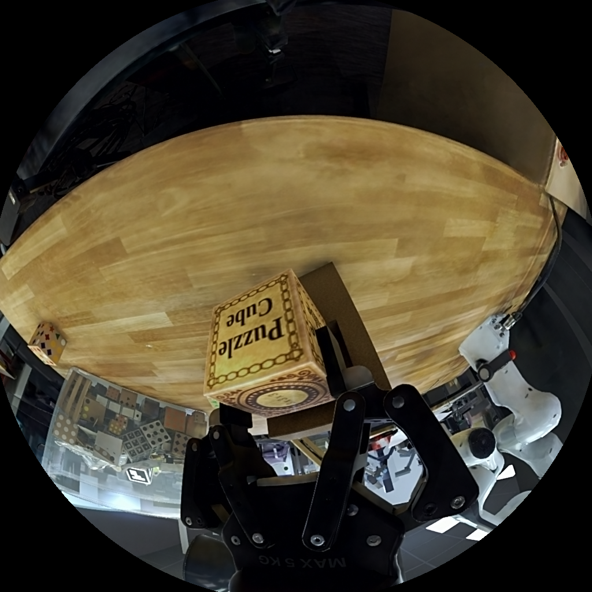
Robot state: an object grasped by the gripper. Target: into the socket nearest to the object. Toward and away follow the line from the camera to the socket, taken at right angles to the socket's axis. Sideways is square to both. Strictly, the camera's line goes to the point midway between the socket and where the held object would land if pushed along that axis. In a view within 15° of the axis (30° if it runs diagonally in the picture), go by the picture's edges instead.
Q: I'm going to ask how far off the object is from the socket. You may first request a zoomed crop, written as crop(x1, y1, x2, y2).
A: crop(220, 270, 420, 470)
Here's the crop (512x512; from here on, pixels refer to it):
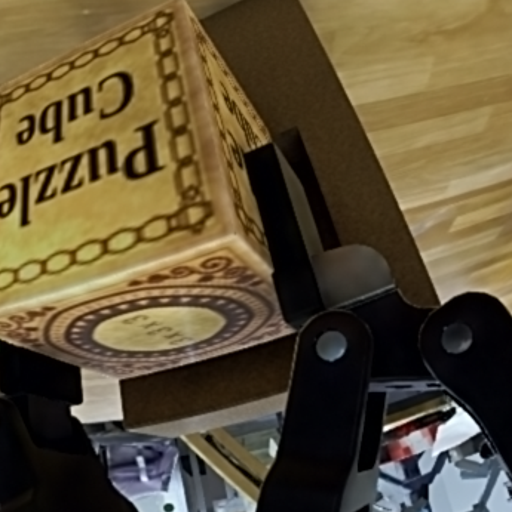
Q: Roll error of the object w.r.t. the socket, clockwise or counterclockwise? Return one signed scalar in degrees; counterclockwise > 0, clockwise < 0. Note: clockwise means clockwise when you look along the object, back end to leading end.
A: -1
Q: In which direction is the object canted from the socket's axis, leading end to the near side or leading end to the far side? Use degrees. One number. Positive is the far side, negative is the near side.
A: 1
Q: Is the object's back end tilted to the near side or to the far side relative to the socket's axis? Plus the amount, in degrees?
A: near side, 1°
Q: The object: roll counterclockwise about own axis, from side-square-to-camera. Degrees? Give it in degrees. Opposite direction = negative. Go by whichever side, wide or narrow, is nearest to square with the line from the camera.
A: -36
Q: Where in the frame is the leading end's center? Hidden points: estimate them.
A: [197, 253]
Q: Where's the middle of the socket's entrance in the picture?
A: [230, 246]
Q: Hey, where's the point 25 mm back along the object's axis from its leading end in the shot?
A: [152, 217]
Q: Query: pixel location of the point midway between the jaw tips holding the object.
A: [142, 204]
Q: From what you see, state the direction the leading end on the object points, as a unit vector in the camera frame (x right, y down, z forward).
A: [0.43, 0.61, 0.67]
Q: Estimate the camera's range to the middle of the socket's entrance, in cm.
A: 16.0 cm
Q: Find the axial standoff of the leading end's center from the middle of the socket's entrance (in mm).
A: 10.7 mm
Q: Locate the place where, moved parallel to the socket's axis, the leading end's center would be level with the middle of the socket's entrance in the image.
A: [213, 266]
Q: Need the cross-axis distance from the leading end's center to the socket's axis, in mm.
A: 7.8 mm
